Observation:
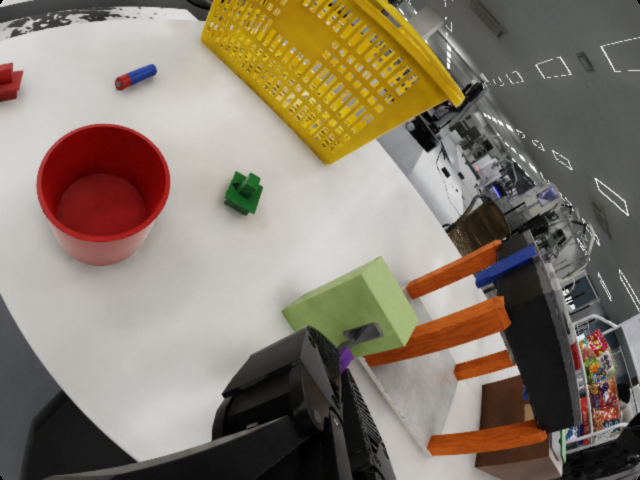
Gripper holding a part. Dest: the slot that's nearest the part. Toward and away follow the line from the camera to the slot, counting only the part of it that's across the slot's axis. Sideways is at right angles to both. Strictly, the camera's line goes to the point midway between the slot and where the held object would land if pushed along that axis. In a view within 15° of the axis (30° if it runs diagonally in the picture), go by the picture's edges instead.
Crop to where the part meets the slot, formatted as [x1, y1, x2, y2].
[300, 290, 400, 390]
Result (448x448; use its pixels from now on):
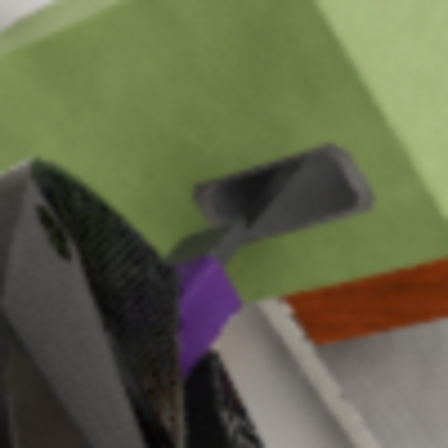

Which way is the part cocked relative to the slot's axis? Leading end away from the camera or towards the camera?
Away
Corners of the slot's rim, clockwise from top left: [200, 189], [330, 150], [364, 206], [233, 241]

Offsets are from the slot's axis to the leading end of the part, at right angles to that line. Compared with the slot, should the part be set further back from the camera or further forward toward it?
Further forward
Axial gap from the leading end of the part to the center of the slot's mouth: 2.3 mm
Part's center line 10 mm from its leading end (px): [194, 262]
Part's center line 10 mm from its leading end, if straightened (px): [191, 265]
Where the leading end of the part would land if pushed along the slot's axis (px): [233, 216]
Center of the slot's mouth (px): [279, 198]
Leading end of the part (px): [225, 225]
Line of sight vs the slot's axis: 45°
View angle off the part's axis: 43°

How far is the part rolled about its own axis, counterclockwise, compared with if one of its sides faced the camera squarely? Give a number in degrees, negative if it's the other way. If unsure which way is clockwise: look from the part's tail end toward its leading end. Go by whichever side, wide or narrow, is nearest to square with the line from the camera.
-25
